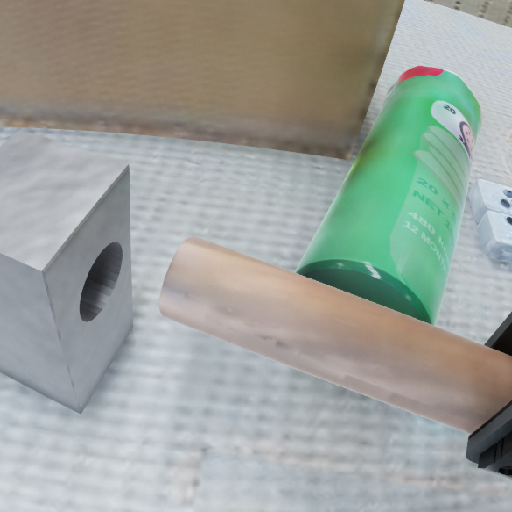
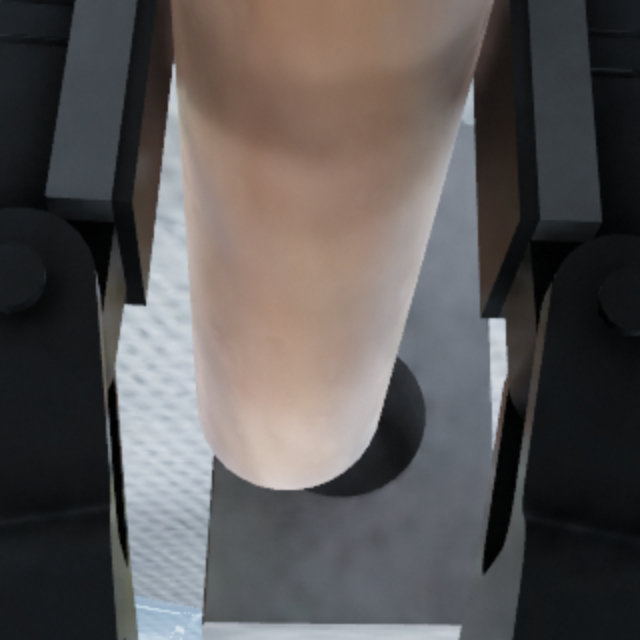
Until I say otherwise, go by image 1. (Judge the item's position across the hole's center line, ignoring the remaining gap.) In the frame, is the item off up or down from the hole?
up

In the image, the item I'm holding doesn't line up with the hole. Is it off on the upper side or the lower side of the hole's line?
upper
